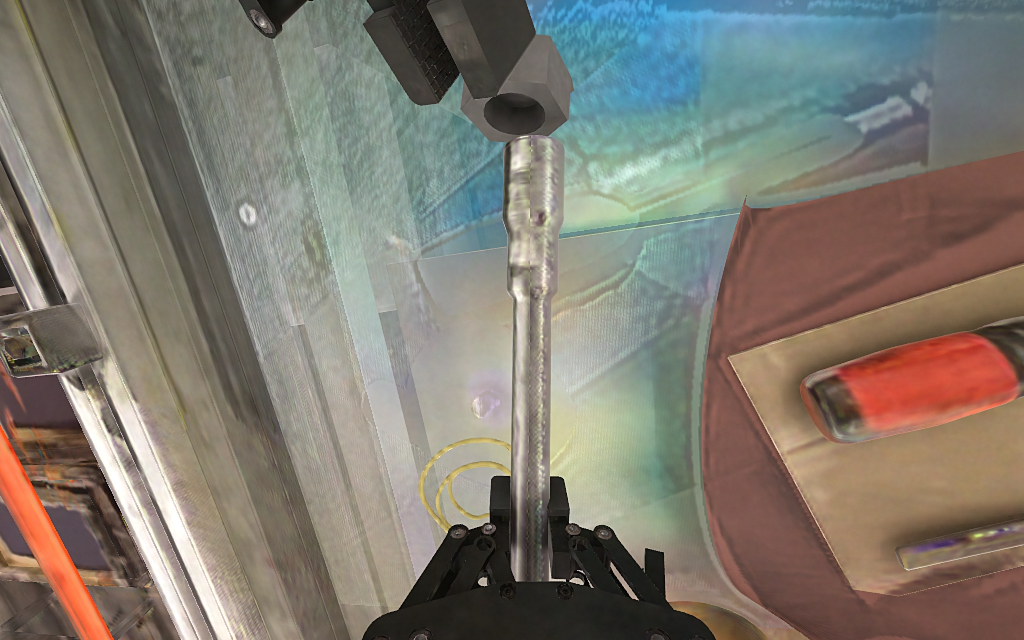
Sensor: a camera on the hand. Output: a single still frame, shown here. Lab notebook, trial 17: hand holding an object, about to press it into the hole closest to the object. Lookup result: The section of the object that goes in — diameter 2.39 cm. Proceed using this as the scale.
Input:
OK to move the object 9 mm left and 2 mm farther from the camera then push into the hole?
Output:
No. Swing the object's back end 4 deg left and 8 deg closer to the camera, pivoting on its leading end. Then make that move, and guide it straight in.
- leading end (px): (533, 148)
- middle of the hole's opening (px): (514, 115)
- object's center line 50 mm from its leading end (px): (532, 274)
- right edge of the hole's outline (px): (545, 118)
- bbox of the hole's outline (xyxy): [483, 92, 545, 135]
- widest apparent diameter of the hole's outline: 62 px
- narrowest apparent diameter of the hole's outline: 41 px
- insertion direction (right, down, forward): [0.09, -0.98, 0.19]
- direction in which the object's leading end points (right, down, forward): [0.01, -1.00, 0.06]
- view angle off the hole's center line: 53 deg
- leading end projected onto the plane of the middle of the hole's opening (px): (536, 113)
